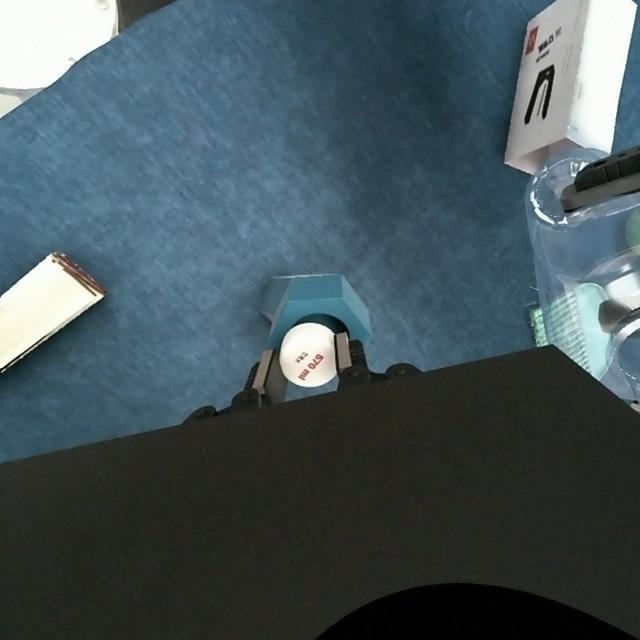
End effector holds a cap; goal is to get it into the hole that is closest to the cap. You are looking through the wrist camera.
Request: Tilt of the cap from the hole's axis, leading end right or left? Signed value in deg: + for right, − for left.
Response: 0
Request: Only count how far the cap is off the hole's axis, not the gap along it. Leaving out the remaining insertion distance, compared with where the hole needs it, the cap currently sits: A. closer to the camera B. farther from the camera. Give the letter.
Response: B
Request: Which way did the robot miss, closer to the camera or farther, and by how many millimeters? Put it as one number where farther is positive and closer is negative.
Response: +4.5 mm
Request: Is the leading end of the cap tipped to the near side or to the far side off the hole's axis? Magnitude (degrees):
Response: 8° to the far side
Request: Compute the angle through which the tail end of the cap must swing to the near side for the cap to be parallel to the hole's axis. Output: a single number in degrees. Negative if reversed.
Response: -8
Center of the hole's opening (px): (319, 338)
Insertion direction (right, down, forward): [0.02, -0.56, 0.83]
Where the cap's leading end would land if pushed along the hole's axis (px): (310, 344)
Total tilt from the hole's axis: 8°
